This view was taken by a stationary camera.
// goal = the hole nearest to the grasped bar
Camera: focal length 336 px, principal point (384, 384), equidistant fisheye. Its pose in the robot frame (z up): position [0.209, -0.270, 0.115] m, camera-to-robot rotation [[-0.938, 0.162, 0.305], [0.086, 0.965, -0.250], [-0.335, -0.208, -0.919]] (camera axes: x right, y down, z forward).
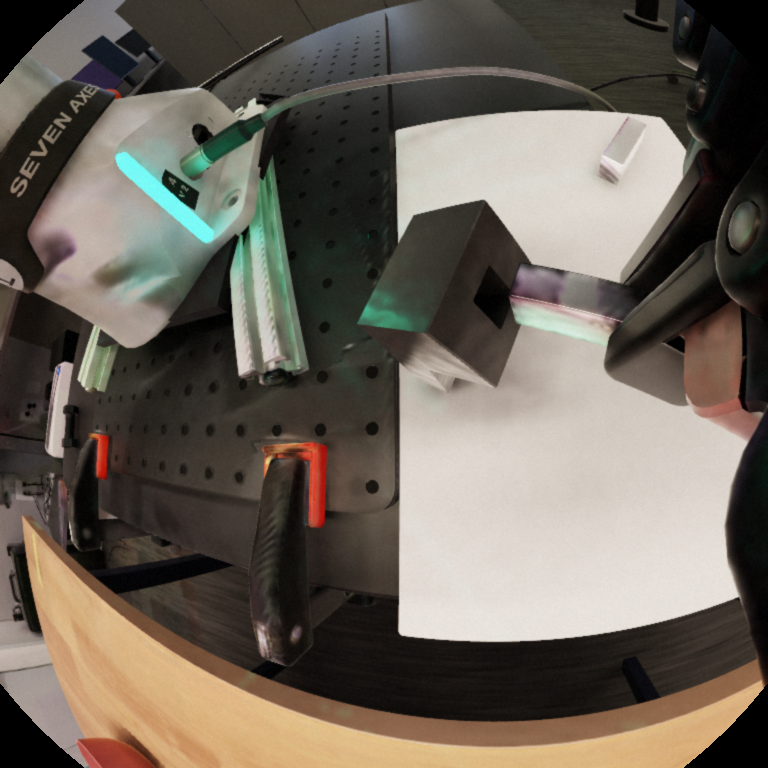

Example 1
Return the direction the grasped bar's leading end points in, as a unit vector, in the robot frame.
[0.86, -0.48, -0.17]
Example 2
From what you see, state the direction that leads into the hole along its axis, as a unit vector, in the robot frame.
[0.75, -0.45, -0.48]
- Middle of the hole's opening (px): (495, 298)
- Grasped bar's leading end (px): (517, 293)
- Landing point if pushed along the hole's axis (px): (486, 291)
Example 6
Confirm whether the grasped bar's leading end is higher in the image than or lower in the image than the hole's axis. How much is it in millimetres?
1 mm higher
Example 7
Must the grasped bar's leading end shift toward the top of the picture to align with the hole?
No
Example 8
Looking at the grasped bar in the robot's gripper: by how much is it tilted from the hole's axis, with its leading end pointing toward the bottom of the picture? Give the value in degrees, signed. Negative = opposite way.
-8
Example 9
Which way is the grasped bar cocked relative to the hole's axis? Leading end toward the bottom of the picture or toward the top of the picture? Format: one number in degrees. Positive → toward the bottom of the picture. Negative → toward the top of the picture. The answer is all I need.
-8
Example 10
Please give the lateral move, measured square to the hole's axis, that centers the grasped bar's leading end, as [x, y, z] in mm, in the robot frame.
[-2.0, 0.4, -3.4]
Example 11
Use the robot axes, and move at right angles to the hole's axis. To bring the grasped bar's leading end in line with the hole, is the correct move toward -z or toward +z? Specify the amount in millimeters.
3 mm -z
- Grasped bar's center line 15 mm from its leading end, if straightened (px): (581, 298)
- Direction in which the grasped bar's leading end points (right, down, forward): [-0.79, -0.28, 0.54]
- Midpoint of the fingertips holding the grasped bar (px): (652, 337)
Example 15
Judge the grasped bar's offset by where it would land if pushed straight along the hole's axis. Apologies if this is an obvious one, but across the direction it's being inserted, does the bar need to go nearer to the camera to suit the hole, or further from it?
further
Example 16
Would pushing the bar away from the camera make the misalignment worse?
No
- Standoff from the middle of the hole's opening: 9 mm
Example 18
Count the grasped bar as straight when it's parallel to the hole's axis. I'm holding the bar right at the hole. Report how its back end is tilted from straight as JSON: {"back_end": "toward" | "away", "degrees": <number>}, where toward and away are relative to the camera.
{"back_end": "away", "degrees": 17}
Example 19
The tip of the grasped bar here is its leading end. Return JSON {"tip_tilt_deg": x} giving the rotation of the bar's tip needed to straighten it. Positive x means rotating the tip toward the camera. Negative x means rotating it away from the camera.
{"tip_tilt_deg": -17}
